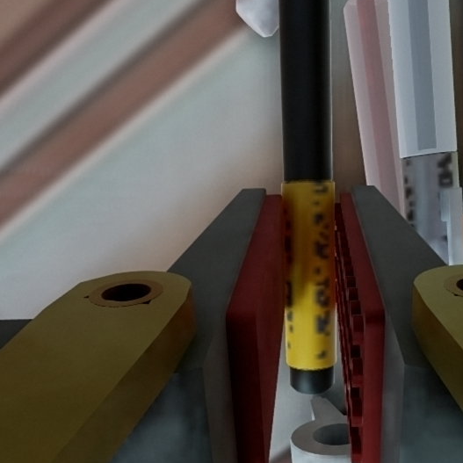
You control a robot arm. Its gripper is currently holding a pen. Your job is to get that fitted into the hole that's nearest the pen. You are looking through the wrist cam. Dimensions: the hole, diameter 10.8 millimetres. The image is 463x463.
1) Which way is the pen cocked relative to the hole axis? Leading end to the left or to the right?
Left
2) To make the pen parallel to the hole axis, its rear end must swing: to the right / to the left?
Left
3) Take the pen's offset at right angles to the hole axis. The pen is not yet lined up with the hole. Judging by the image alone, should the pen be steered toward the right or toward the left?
Toward the right
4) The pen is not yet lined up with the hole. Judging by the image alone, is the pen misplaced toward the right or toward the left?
Toward the left
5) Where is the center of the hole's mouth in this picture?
[338, 433]
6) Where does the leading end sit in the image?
[312, 388]
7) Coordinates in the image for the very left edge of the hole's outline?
[312, 435]
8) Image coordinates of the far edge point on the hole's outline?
[337, 423]
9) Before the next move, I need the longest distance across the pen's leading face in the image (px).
45 px
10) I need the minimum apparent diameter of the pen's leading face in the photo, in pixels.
15 px
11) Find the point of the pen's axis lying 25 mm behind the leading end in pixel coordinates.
[309, 264]
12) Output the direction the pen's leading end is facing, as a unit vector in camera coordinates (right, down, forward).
[0.03, 0.98, 0.21]
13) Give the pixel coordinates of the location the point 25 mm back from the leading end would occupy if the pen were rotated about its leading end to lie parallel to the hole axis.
[301, 265]
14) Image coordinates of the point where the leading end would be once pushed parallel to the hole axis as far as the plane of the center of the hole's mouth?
[316, 434]
